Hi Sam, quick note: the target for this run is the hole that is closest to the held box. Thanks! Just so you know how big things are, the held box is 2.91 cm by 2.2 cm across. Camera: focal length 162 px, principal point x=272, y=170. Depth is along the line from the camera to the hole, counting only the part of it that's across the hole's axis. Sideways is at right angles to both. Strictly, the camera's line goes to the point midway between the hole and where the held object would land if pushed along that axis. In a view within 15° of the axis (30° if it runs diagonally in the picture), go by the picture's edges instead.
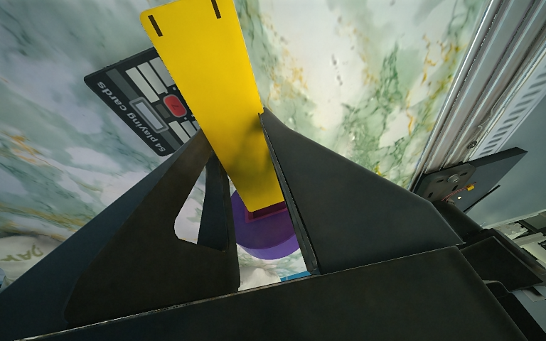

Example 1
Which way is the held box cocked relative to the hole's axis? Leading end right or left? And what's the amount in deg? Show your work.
Leading end at x=265, y=195
50 mm back along its center line: x=242, y=139
If it were straight, that would be at x=236, y=142
The difference has a component of 7.2 px right
At about 1.81 px/mm, that's 7.2 / 1.81 = 4.0 mm
Its rear end leans asin(4.0 / 50) = 5° that way, so its leading end points left
=> Left, 5°
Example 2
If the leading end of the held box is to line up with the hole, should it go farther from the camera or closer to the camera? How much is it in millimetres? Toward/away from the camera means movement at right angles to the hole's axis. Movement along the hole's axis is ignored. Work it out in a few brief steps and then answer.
Leading end at x=265, y=195, hole at x=265, y=201
Gap along the axis ≈ 13.4 mm
Pushed straight in, it lands at x=271, y=205
Its miss has a component of 6.1 px closer to the camera
Scale that way ≈ 0.96 px/mm
Offset = 6.1 / 0.96 = 6.4 mm
=> Farther, 6.4 mm
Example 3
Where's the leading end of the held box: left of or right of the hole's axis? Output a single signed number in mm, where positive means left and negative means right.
-2.6
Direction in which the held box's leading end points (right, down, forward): [0.23, 0.73, 0.64]
